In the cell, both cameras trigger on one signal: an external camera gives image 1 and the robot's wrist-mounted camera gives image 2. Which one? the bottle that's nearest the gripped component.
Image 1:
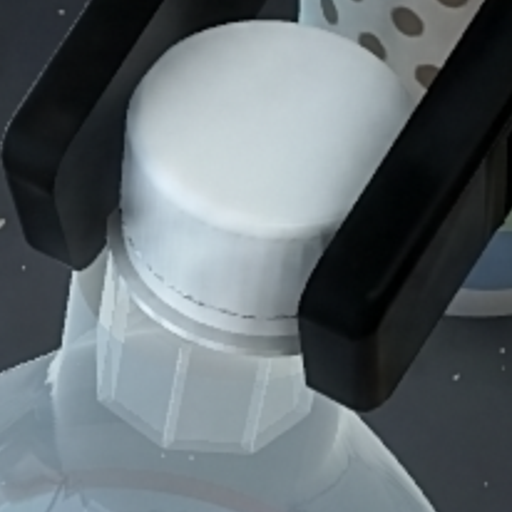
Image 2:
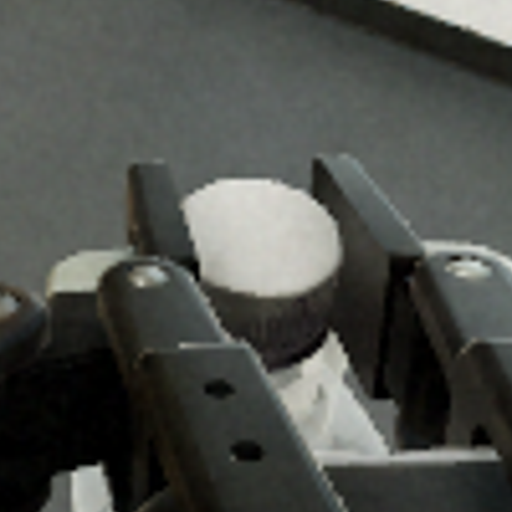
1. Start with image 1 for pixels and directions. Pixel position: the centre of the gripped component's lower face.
[258, 242]

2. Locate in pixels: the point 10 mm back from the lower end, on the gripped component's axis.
[268, 168]

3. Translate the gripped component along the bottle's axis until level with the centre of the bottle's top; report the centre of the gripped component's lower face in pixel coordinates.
[246, 303]

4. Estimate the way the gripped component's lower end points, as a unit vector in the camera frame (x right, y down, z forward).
[0.03, 0.65, 0.76]

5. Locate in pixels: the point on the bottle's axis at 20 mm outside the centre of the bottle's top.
[251, 120]

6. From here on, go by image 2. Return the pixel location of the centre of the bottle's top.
[261, 341]

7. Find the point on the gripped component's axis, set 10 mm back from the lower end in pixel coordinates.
[251, 262]

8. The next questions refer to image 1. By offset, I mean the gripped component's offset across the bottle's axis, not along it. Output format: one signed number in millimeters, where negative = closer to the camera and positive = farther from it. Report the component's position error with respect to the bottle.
-2.6

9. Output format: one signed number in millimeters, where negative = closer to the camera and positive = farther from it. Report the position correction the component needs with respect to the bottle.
2.6

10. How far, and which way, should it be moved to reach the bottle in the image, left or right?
2.7 mm left

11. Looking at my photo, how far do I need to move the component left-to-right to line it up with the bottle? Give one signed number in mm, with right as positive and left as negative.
-2.7 mm

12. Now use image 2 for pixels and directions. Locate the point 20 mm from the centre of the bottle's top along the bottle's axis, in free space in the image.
[278, 265]

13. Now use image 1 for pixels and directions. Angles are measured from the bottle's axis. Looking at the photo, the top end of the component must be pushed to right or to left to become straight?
right

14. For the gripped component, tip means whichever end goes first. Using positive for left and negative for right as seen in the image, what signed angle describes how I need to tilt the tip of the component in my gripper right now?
2.7°

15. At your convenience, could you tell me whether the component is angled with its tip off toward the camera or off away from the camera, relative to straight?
Away

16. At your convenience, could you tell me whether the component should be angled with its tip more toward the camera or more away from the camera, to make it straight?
Toward

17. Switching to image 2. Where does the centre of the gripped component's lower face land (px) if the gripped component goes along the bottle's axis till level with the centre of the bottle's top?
[239, 334]

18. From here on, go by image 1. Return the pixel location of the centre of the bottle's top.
[220, 278]

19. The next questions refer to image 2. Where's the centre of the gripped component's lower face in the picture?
[244, 306]

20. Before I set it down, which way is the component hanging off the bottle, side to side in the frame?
Left

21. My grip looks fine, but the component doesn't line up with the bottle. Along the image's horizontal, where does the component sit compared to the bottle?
To the left of it.

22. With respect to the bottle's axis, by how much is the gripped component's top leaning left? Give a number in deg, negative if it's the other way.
1.2
